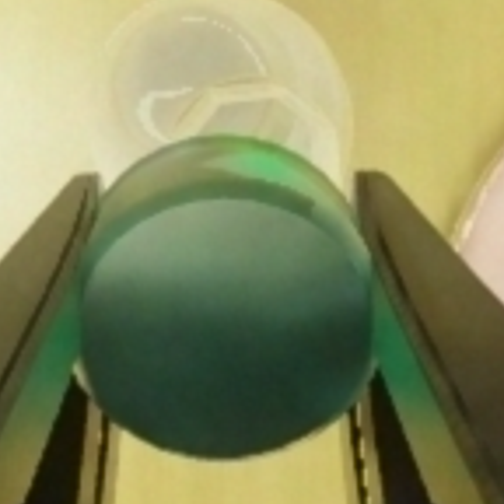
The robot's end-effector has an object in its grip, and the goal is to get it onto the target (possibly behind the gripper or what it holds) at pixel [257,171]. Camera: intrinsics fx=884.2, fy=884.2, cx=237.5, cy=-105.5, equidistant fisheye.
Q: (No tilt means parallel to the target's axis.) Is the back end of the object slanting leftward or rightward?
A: It slants leftward.
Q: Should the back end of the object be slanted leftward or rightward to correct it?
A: It should be slanted rightward.
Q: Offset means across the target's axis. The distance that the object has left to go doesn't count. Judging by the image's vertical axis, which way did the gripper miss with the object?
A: Down
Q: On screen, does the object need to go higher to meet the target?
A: Yes
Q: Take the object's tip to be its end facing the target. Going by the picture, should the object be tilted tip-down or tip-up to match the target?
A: tip-down
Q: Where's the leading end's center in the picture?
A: (223, 271)
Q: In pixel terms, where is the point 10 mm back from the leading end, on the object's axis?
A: (224, 303)
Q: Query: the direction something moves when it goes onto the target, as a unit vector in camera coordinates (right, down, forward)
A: [-0.09, 0.16, 0.98]
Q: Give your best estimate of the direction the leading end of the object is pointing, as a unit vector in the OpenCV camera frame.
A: [-0.03, 0.08, 1.00]
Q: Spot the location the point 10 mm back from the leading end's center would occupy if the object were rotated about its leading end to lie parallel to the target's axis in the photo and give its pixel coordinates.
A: (230, 297)
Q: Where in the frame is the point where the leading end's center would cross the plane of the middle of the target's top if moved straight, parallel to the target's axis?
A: (208, 222)
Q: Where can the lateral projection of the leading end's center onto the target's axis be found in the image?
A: (285, 207)
